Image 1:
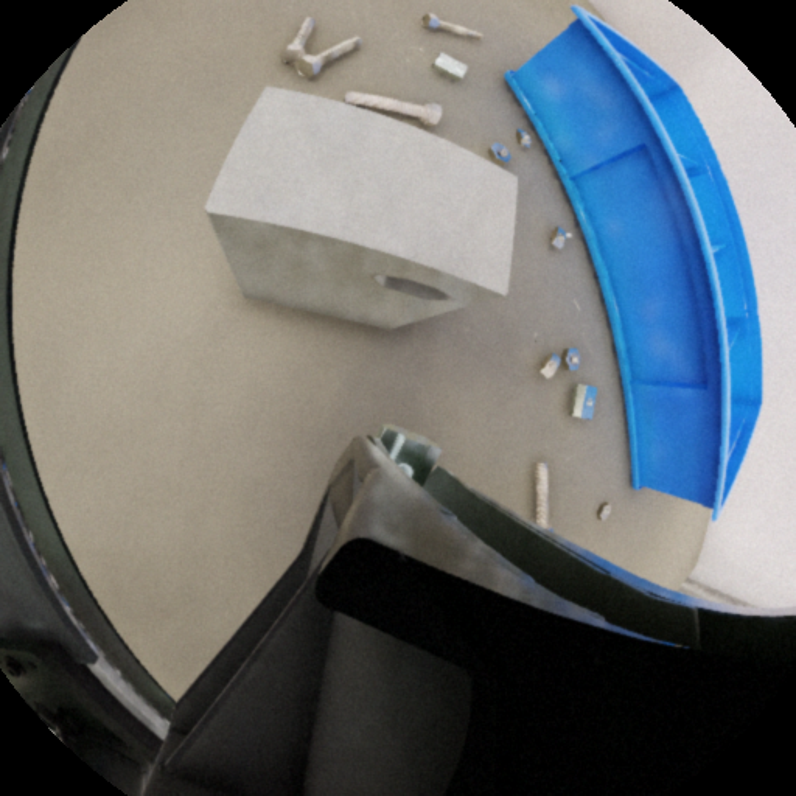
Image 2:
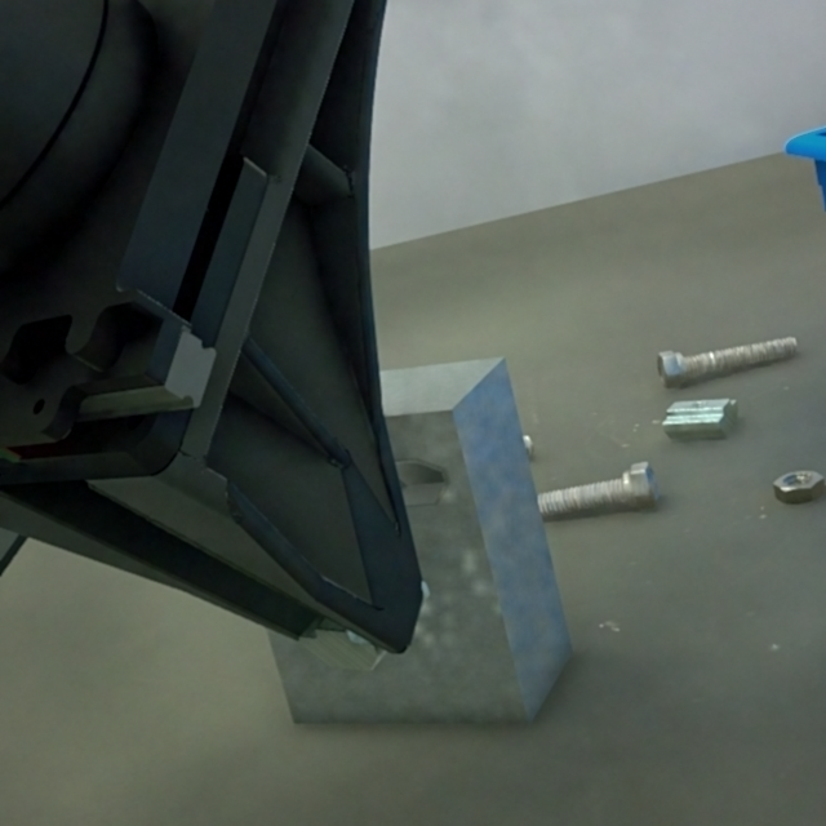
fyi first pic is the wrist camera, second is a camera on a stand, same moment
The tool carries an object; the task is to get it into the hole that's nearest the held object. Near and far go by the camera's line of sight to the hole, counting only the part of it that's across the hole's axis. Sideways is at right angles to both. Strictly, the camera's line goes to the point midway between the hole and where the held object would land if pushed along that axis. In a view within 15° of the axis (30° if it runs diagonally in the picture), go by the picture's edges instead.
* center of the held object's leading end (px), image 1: [412, 435]
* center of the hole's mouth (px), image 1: [413, 288]
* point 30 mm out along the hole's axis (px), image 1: [389, 411]
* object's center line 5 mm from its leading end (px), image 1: [404, 451]
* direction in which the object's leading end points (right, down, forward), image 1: [0.43, -0.90, -0.12]
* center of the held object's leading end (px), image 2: [392, 587]
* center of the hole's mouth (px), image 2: [405, 483]
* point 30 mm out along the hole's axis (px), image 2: [348, 541]
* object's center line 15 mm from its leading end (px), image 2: [351, 635]
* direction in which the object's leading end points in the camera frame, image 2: [0.51, -0.53, 0.68]
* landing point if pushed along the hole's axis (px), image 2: [456, 512]
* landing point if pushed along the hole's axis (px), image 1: [436, 305]

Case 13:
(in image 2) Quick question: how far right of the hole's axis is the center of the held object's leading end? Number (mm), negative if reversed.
13

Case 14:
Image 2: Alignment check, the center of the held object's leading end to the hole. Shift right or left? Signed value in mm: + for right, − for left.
-13

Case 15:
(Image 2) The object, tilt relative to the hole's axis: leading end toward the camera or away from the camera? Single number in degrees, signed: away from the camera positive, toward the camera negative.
-16

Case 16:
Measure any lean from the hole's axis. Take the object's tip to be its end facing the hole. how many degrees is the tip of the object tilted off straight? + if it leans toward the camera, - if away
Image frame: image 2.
+16°

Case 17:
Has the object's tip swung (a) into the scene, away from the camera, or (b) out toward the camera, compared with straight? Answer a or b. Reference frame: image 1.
b

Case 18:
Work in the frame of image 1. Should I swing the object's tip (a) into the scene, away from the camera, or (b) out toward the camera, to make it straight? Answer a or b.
a
